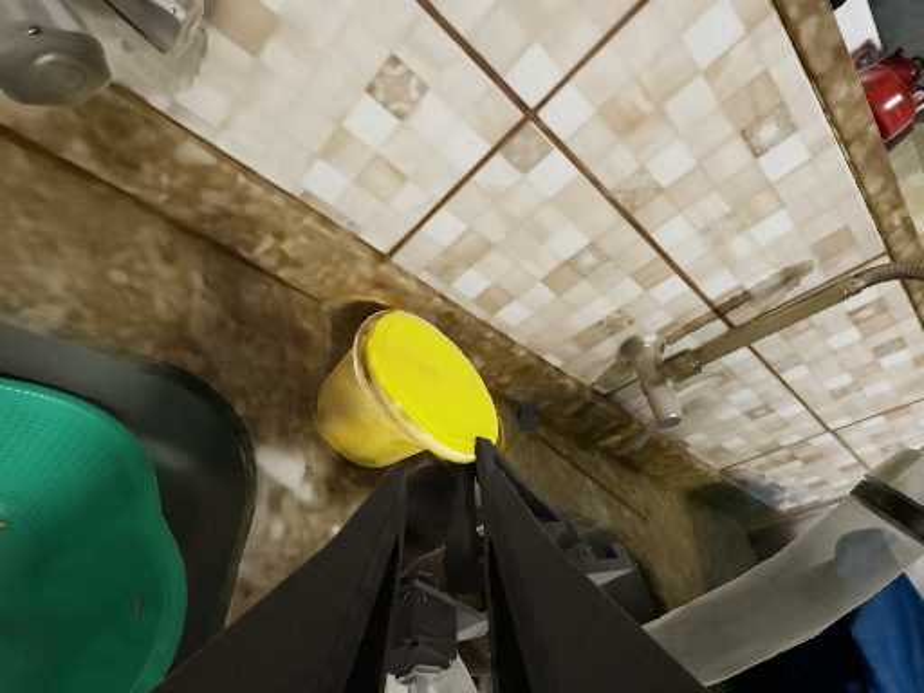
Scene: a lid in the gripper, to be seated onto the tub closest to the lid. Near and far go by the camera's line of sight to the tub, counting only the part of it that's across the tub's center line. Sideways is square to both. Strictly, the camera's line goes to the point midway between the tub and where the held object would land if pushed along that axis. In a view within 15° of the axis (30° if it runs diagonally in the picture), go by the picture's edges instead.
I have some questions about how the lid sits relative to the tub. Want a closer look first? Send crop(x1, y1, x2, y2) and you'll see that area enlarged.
crop(210, 220, 560, 570)
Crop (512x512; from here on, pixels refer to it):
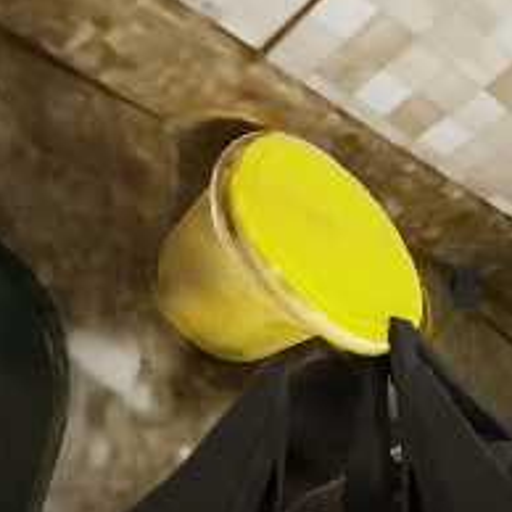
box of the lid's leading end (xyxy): [226, 145, 409, 355]
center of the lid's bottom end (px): (325, 243)
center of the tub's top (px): (311, 225)
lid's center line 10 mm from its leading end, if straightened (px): (339, 233)
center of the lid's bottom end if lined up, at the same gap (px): (328, 213)
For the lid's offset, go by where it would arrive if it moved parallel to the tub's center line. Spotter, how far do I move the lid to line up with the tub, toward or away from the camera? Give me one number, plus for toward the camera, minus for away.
-15.2 mm
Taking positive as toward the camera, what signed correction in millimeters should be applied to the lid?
-15.2 mm
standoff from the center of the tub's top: 13.0 mm
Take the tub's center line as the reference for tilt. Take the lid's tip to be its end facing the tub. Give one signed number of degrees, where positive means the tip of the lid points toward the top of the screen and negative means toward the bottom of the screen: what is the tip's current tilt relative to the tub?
-3.4
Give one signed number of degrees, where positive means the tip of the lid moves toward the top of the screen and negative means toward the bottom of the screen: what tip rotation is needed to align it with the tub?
3.4
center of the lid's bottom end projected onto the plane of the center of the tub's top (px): (308, 255)
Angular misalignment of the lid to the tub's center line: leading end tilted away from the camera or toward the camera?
toward
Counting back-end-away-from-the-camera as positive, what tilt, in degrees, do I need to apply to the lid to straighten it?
-10.0 degrees
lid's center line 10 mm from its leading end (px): (340, 231)
